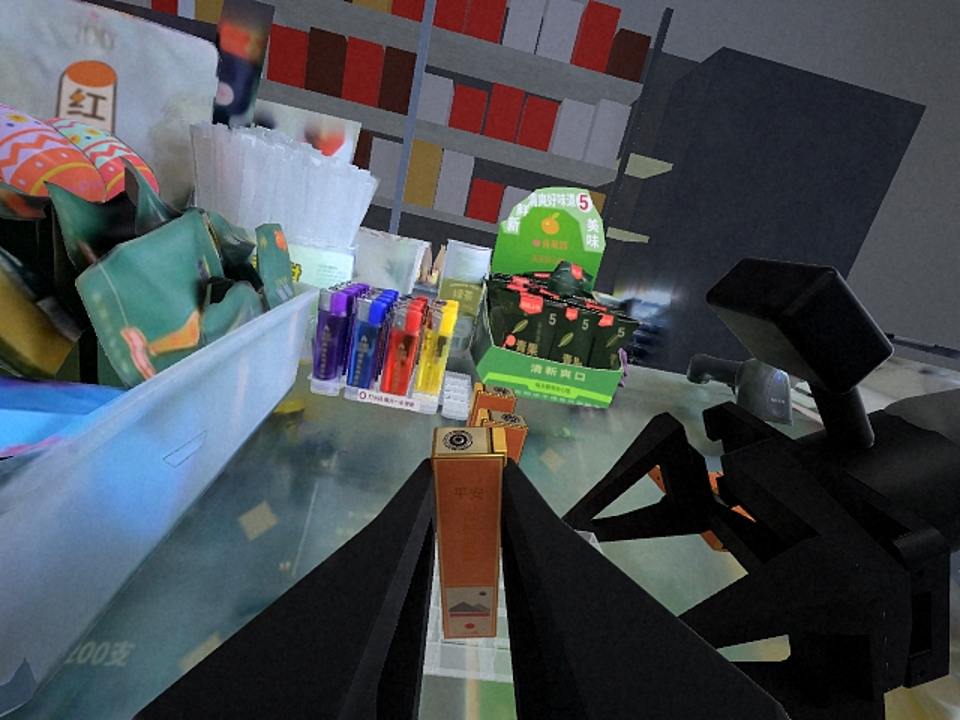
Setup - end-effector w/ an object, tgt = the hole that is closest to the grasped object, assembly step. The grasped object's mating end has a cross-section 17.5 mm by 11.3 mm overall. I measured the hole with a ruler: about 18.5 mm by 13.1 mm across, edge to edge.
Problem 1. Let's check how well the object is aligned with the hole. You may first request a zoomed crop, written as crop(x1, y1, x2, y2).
crop(390, 450, 650, 710)
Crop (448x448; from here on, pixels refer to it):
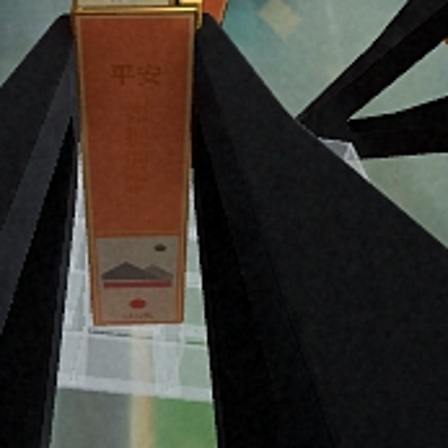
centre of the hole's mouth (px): (133, 307)
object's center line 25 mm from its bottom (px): (137, 220)
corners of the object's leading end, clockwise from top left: (95, 268), (180, 266), (183, 325), (92, 328)
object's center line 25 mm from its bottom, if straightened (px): (166, 194)
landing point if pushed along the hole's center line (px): (132, 316)
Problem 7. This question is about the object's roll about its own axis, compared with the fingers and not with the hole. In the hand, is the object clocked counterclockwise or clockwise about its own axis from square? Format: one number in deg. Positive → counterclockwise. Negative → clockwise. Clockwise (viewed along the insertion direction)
1
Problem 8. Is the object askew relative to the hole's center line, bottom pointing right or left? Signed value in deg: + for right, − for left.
9
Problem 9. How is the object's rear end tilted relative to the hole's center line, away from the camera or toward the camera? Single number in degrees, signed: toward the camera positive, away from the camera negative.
17
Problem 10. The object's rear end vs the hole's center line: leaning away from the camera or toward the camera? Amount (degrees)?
17° toward
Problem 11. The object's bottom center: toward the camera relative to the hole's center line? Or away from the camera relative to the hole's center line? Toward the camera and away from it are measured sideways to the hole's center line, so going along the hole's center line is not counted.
toward
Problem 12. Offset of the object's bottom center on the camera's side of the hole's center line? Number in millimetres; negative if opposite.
2.1
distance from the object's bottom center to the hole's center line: 2.1 mm
